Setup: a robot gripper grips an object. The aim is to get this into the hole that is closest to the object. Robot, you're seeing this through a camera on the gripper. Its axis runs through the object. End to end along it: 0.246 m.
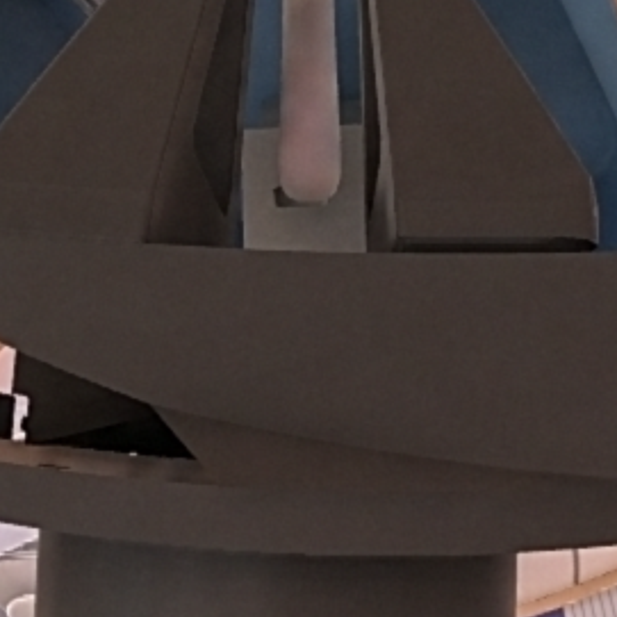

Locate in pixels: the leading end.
[310, 196]
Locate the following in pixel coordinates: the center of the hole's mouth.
[301, 195]
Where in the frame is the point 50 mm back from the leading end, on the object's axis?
[309, 88]
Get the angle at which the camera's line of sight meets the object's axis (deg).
26 deg
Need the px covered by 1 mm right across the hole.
3.7
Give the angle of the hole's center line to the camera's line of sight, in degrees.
17 deg
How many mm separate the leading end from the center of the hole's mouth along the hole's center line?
17.3 mm
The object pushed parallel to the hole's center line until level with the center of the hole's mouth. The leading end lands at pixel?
[311, 214]
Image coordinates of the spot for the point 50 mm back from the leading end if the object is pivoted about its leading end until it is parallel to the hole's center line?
[306, 125]
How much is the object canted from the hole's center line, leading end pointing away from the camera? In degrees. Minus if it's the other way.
-10
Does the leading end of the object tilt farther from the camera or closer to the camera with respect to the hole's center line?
Closer
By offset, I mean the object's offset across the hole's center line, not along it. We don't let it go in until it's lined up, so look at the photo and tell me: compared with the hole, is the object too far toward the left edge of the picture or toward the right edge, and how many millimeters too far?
Toward the right edge, 2.3 mm
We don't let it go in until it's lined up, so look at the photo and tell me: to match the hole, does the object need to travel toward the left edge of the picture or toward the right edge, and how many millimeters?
Toward the left edge, 2.3 mm
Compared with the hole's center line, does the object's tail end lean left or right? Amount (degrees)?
Right, 1 deg
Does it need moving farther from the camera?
Yes.
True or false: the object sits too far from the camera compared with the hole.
False
